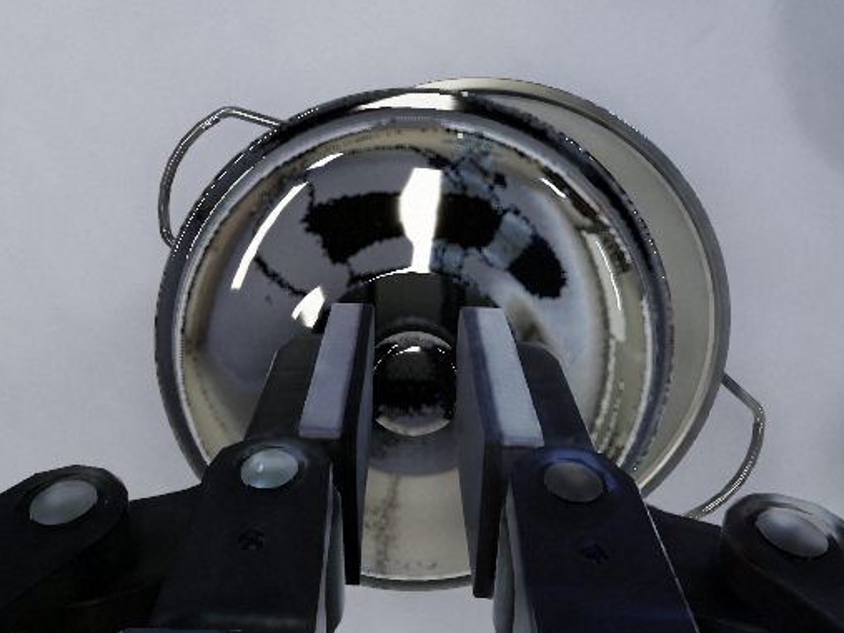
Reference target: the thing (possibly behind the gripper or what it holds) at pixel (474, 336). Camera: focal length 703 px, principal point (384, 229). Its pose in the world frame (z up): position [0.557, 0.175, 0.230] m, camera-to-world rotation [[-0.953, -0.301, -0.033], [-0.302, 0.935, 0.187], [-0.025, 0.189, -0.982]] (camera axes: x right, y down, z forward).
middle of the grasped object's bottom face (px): (411, 351)
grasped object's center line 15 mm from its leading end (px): (412, 379)
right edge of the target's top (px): (732, 296)
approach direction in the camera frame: [0.03, -0.19, 0.98]
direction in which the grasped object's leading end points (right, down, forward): [0.03, -0.14, 0.99]
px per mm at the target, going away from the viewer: 5.0
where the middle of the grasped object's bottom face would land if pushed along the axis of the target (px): (411, 342)

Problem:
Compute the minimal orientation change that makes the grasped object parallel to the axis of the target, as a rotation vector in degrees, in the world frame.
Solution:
[-3, -1, 0]

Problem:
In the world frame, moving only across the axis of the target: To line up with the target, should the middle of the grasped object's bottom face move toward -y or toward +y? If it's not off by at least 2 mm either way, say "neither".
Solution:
-y

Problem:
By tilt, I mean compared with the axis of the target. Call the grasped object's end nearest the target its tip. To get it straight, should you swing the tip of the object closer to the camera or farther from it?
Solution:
closer

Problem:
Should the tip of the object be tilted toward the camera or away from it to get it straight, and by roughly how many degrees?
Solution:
Toward the camera, 3°

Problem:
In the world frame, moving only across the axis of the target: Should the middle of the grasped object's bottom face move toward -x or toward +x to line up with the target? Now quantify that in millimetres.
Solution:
-x, 10.9 mm
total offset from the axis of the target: 11.9 mm
